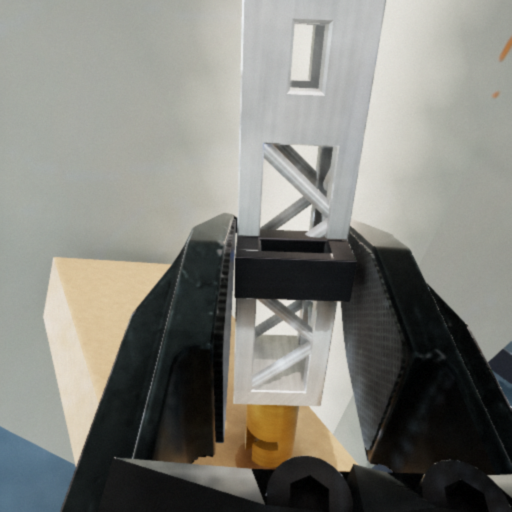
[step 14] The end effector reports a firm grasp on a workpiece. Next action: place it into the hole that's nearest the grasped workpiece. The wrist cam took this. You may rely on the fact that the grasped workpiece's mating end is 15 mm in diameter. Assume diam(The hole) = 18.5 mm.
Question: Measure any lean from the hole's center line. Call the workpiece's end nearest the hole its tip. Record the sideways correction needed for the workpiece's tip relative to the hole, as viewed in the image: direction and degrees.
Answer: Left, 11°
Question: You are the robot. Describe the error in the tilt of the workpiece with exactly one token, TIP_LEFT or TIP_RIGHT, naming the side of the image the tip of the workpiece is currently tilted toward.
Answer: TIP_RIGHT
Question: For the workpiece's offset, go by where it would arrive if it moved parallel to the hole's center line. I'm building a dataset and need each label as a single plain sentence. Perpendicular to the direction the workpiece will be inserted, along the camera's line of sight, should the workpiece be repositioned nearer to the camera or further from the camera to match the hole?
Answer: It should be repositioned nearer to the camera.
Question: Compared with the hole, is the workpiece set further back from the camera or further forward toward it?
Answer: Further back
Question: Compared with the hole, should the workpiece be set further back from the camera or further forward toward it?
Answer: Further forward
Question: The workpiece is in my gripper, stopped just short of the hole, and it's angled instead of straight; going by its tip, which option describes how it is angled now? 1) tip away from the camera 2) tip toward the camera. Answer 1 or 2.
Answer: 1
